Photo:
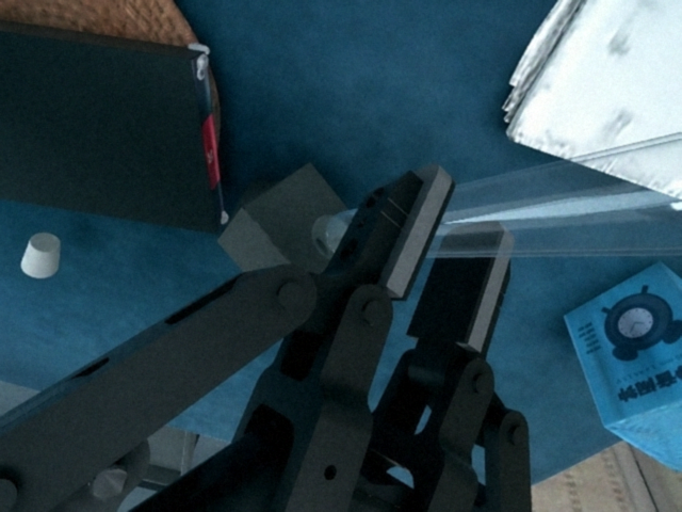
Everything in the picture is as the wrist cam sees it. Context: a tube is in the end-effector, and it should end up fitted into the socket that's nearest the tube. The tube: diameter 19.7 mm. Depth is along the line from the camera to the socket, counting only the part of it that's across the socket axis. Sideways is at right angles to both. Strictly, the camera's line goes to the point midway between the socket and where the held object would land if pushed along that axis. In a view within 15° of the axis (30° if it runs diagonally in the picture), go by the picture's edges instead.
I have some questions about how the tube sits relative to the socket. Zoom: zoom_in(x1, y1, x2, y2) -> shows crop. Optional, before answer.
zoom_in(270, 170, 400, 300)
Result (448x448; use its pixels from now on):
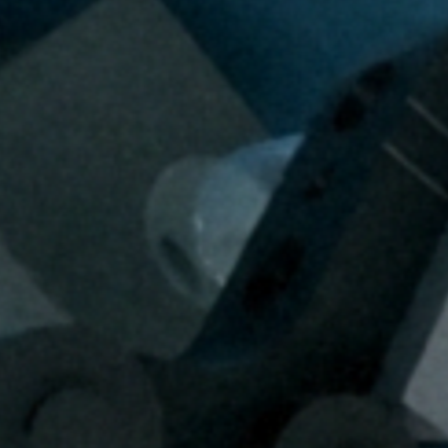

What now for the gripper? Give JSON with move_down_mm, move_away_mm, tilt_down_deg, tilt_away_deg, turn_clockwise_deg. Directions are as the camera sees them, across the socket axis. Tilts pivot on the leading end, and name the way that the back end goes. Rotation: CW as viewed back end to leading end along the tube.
{"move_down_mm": -2.2, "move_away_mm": 8.0, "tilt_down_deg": -13, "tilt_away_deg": 14, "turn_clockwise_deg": 0}
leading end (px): [264, 225]
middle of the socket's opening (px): [221, 234]
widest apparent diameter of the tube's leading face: 161 px
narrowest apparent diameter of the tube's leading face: 141 px
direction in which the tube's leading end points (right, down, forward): [-0.46, 0.01, 0.89]
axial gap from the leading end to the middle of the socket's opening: 18 mm
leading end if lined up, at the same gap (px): [293, 182]
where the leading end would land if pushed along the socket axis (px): [192, 275]
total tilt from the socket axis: 19°
